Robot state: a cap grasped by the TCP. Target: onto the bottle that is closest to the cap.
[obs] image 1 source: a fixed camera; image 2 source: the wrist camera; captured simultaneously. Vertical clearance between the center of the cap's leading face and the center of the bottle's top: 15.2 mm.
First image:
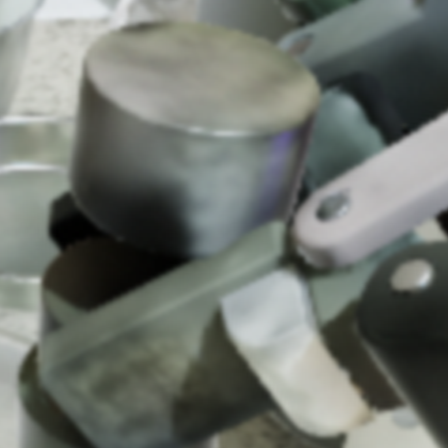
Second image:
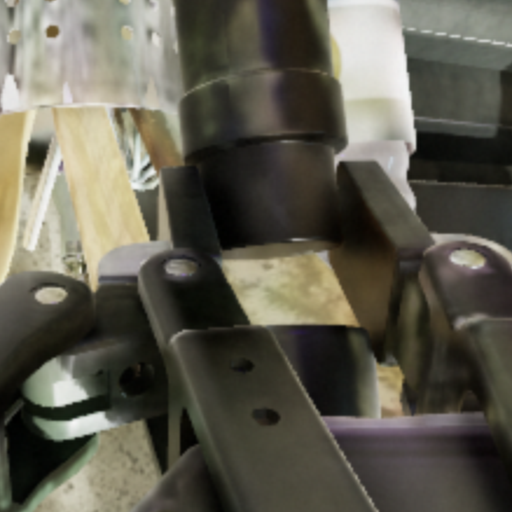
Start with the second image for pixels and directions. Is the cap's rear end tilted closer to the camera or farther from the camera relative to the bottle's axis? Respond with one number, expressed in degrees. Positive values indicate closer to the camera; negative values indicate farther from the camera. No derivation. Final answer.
5

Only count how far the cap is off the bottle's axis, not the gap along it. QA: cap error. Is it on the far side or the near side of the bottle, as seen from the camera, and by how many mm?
Near side, 6 mm

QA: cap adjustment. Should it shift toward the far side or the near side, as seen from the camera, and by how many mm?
Far side, 6 mm
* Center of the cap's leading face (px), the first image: [177, 196]
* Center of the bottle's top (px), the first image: [128, 287]
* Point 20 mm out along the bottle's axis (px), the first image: [137, 169]
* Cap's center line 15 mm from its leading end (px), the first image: [196, 99]
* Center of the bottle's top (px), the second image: [273, 251]
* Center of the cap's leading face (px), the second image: [281, 334]
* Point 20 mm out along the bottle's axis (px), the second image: [284, 362]
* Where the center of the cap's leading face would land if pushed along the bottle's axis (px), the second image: [273, 248]
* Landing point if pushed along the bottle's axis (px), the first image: [168, 284]

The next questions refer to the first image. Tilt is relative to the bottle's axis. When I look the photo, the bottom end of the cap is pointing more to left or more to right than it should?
left

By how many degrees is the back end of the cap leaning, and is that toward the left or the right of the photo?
5°, toward the right.

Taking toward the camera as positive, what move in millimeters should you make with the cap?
2 mm

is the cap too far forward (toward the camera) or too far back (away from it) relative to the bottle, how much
too far back, 2 mm
